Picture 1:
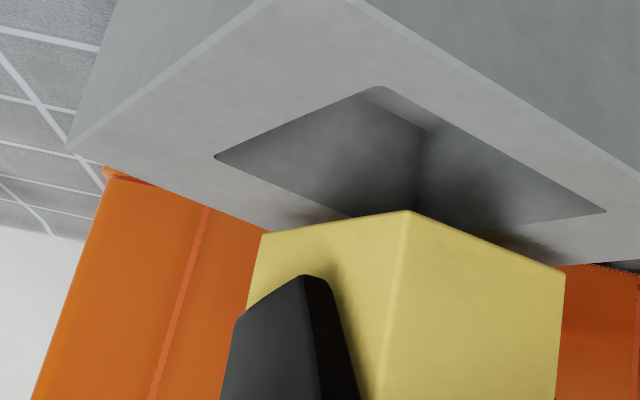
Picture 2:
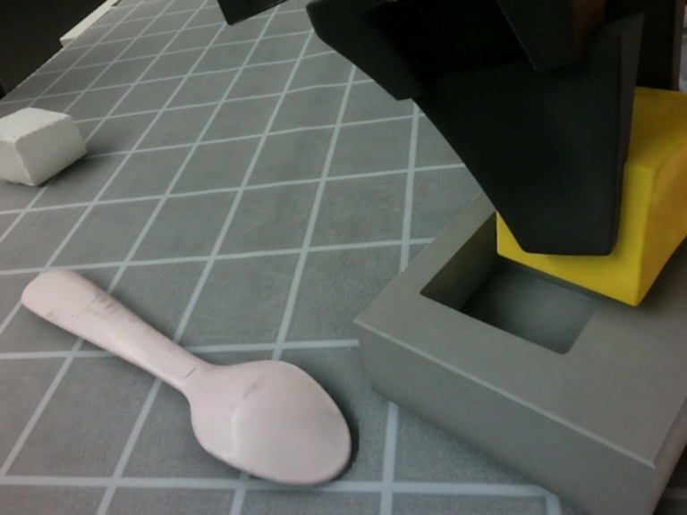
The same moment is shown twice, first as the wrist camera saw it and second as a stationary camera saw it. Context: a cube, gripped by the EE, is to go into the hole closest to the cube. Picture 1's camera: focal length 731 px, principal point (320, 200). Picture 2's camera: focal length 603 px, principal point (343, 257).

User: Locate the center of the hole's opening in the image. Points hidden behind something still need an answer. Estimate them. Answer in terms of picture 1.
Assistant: (395, 182)
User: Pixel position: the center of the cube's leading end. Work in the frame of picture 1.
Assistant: (408, 251)
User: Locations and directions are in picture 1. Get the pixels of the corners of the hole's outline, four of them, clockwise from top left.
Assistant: (209, 156), (377, 81), (609, 212), (407, 242)
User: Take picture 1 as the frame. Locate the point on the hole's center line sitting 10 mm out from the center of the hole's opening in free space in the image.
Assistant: (382, 250)
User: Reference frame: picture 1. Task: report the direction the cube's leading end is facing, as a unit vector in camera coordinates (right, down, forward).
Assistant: [0.17, -0.95, 0.27]
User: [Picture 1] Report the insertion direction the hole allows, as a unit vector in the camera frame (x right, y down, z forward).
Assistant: [0.22, -0.92, 0.31]
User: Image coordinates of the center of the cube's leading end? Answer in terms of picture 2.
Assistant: (594, 243)
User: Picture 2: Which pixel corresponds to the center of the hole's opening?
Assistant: (525, 273)
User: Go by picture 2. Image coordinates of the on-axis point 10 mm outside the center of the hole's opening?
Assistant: (524, 243)
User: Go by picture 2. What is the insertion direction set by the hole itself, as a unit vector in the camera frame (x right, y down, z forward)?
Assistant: [0.20, 0.75, 0.63]
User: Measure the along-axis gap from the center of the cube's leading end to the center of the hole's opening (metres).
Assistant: 0.0043
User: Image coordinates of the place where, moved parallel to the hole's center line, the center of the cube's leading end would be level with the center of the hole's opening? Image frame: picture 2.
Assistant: (593, 256)
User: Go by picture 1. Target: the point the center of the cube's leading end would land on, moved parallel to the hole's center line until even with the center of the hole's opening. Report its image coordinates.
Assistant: (412, 225)
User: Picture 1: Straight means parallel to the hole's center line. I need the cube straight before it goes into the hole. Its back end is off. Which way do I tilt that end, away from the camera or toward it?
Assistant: Toward the camera.
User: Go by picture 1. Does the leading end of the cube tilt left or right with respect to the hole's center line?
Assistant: Left
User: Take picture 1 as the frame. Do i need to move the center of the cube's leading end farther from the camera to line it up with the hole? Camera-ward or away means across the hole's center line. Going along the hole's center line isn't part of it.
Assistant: No
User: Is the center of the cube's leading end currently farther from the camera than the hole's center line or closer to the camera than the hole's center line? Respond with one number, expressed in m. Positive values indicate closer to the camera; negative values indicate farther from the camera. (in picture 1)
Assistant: -0.0177
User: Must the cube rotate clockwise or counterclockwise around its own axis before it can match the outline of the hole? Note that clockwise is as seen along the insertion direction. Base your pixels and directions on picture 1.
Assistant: Counterclockwise
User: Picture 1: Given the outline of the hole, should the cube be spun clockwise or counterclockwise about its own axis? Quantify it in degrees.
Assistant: 3° counterclockwise
